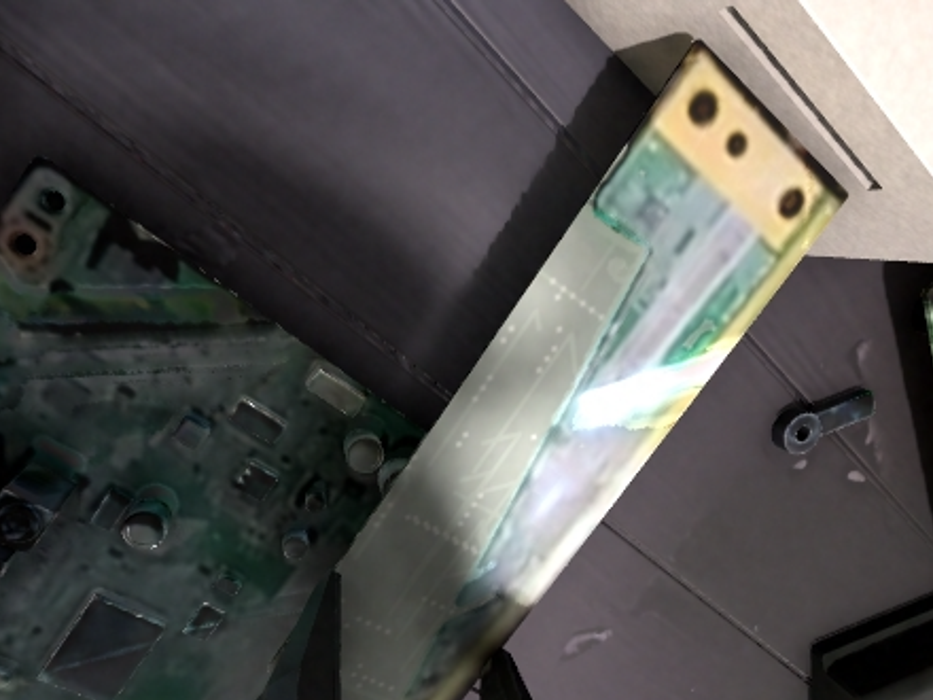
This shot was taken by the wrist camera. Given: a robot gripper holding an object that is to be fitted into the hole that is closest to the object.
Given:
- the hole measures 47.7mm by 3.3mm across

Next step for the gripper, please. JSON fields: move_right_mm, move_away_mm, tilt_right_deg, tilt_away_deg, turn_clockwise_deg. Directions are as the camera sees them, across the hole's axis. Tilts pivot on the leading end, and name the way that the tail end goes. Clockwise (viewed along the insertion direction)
{"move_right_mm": 2.5, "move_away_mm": -4.1, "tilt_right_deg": 0, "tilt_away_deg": -4, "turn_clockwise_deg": 2}
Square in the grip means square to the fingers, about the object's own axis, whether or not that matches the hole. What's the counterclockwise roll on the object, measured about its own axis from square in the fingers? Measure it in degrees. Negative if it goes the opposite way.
+1
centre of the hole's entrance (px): x=806, y=106
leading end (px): x=778, y=119
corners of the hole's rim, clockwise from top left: x=718, y=11, x=732, y=4, x=883, y=189, x=867, y=190
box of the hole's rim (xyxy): [718, 4, 883, 190]
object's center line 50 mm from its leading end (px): x=617, y=342
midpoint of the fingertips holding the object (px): x=414, y=615
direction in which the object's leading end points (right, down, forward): [0.55, -0.82, -0.17]
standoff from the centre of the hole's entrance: 0.2 cm
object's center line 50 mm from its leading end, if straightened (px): x=618, y=340
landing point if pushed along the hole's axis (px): x=785, y=111
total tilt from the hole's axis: 4 degrees
